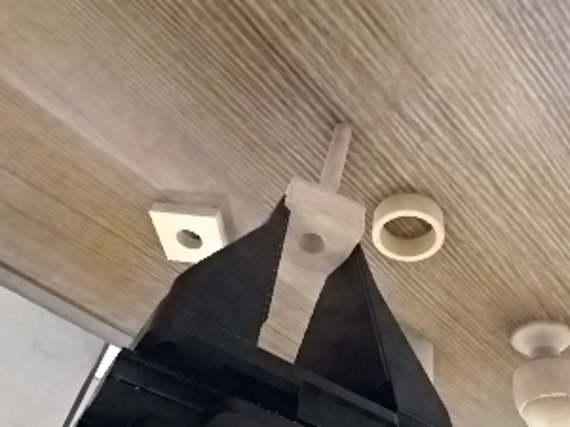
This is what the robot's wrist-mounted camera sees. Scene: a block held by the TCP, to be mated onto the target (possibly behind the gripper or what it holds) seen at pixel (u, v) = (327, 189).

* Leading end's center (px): (316, 216)
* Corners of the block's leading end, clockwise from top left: (294, 174), (367, 205), (336, 253), (268, 227)
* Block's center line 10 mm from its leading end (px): (313, 233)
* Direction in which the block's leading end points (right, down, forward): [0.08, -0.64, 0.76]
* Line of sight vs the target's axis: 39°
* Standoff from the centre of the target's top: 21.7 mm
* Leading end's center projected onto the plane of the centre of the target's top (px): (325, 183)

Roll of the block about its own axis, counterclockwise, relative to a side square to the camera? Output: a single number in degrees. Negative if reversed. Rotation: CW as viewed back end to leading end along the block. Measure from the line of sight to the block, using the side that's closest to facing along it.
-14

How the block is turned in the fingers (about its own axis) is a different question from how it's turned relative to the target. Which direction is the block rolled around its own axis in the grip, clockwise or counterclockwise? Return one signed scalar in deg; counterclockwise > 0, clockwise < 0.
12

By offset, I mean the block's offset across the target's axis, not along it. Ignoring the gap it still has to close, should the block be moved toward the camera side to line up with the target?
No
